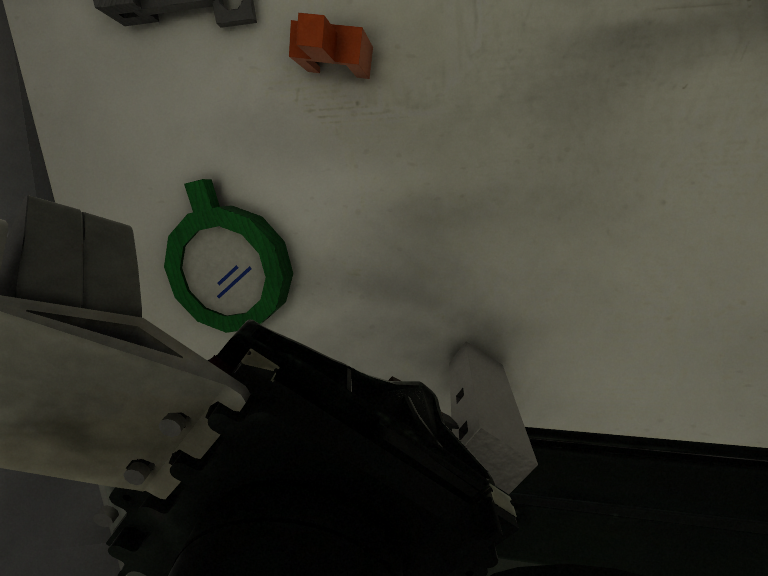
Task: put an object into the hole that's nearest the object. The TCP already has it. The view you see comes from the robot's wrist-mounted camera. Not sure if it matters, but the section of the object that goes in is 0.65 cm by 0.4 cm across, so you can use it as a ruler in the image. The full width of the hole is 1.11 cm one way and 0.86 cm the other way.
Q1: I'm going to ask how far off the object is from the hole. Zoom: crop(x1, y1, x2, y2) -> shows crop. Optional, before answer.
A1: crop(380, 380, 480, 480)
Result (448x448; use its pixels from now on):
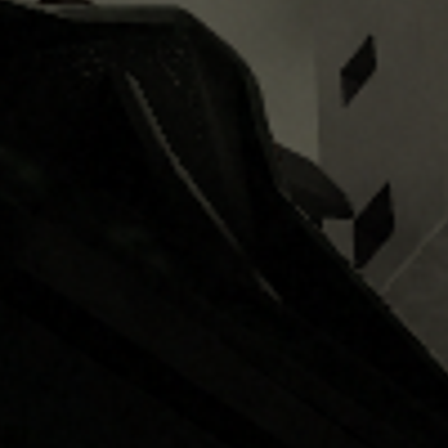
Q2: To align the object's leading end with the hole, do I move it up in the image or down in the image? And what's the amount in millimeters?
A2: down, 0.4 mm
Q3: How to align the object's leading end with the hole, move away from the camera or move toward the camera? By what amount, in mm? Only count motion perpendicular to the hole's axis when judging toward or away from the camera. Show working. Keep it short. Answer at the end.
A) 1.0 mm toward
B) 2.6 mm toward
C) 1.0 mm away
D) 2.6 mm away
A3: Leading end at [348, 207], hole at [372, 226]
Gap along the axis ≈ 3.0 mm
Pushed straight in, it lands at [367, 219]
Its miss has a component of 7.8 px away from the camera
Scale that way ≈ 2.98 px/mm
Offset = 7.8 / 2.98 = 2.6 mm
Final answer: B
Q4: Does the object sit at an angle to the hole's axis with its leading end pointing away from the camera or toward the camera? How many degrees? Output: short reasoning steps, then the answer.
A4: If it were straight, the object would be seen about 69° from end-on
It's seen about 47° from end-on
Its tail end leans 69 - 47 = 22° toward the camera, so its leading end points away from the camera
Final answer: away, 22°
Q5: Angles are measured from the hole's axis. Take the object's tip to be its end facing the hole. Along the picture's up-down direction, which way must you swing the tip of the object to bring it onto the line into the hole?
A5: Downward
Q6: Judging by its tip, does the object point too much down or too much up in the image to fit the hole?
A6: up
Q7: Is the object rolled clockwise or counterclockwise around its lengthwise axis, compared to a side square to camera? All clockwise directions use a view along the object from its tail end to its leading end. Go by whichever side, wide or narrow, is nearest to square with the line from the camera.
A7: clockwise
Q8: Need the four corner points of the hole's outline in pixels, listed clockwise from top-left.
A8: [389, 178], [395, 230], [355, 276], [351, 223]
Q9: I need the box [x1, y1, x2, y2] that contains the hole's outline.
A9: [351, 178, 395, 276]
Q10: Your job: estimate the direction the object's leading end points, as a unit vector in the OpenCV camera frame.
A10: [0.77, 0.49, 0.40]
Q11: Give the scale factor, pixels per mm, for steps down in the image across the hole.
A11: 7.8
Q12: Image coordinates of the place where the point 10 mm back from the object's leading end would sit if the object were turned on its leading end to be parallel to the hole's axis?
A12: [285, 167]
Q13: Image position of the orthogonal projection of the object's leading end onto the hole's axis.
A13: [353, 214]
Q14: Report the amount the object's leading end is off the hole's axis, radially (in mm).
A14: 2.6 mm
